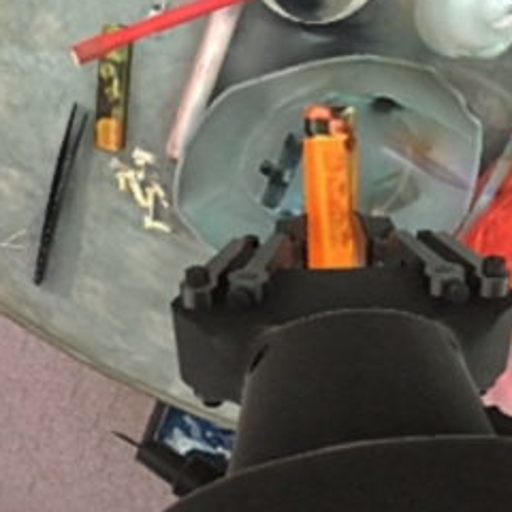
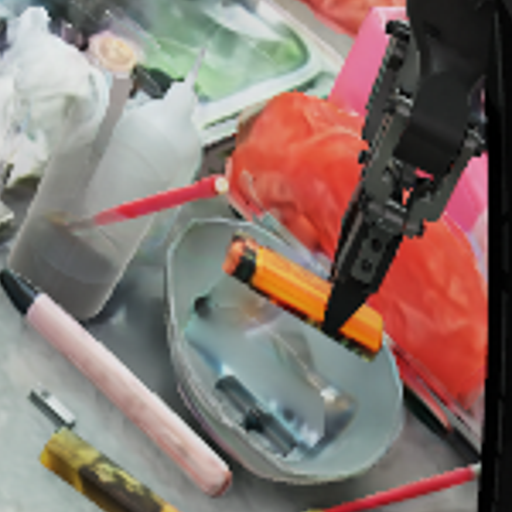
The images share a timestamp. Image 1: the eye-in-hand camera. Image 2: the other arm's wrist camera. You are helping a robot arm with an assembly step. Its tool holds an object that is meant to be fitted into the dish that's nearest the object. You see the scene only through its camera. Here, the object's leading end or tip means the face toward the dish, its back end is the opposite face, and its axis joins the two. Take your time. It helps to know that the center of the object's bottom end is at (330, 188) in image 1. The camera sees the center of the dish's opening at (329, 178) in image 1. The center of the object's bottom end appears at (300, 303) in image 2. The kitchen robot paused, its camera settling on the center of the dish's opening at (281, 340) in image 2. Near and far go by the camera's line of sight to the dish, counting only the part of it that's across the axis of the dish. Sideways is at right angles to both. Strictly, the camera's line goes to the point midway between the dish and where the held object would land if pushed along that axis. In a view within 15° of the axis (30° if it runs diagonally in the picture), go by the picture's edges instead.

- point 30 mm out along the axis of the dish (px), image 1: (331, 197)
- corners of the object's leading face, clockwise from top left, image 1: (303, 104), (355, 103), (353, 263), (306, 264)
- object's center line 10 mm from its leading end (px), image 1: (330, 195)
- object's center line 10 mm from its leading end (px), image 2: (310, 285)
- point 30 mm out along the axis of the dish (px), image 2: (313, 286)
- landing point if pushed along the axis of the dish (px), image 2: (279, 339)
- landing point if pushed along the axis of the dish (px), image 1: (328, 176)
